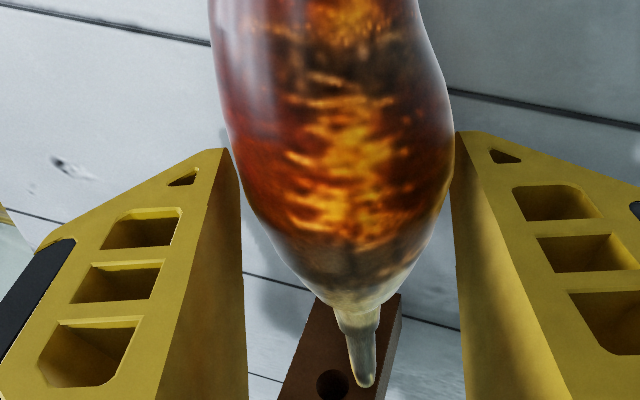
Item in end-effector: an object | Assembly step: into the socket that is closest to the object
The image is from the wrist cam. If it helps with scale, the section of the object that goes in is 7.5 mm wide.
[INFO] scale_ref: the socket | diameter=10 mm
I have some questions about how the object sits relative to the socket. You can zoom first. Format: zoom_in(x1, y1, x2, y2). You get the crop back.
zoom_in(280, 230, 450, 400)
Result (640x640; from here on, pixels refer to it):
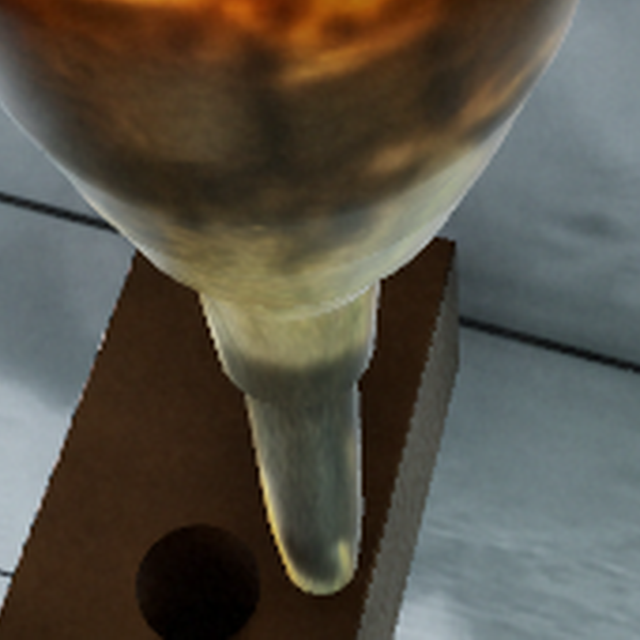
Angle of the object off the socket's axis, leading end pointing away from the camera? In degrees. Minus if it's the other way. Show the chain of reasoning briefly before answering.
If it were straight, the object would be seen about 24° from end-on
It's seen about 30° from end-on
Its rear end leans 30 - 24 = 6° farther from the camera, so its leading end points closer to the camera
Answer: -6
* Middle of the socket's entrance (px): (197, 584)
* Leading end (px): (322, 566)
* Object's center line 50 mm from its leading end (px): (261, 138)
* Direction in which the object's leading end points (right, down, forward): [0.13, 0.76, 0.63]
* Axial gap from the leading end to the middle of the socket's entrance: 0.7 mm
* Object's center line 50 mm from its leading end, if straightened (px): (270, 204)
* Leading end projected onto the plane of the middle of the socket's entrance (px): (322, 570)
